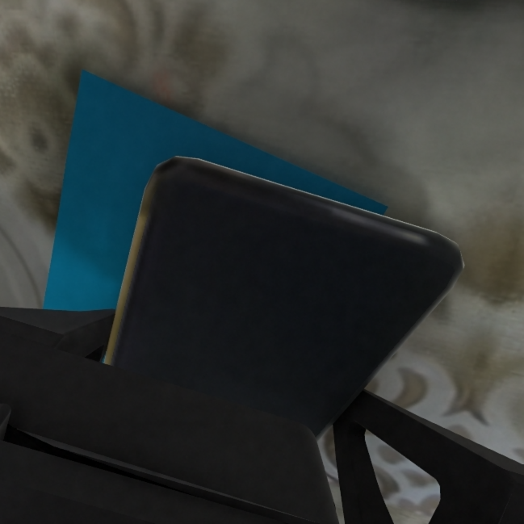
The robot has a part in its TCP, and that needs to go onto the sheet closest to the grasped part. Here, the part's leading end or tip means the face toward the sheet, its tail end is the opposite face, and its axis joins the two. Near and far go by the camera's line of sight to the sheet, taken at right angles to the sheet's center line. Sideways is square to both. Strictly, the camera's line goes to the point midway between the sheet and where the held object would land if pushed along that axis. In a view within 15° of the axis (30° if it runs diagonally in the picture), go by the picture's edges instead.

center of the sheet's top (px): [165, 306]
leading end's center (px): [223, 377]
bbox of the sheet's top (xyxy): [29, 68, 390, 476]
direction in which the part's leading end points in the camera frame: [0.14, -0.55, 0.82]
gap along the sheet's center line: 13.5 mm
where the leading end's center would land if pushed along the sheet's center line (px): [234, 352]

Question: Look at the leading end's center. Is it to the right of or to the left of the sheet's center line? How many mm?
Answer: 31.7 mm right

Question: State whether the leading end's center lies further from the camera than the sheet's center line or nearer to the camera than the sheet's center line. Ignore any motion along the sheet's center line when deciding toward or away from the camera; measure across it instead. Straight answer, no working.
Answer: further

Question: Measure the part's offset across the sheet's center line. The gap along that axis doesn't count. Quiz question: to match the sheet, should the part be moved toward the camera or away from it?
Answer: Toward it

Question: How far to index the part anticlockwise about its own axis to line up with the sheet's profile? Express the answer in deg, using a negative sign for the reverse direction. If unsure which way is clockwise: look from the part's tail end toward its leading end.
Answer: -1

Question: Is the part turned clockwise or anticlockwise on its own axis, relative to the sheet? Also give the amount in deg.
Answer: 1° anticlockwise

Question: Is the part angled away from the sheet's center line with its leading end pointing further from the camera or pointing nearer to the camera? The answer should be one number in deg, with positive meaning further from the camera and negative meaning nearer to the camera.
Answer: -3

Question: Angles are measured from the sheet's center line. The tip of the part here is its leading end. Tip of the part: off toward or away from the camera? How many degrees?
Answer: Toward, 3°

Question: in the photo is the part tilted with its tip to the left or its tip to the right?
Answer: left
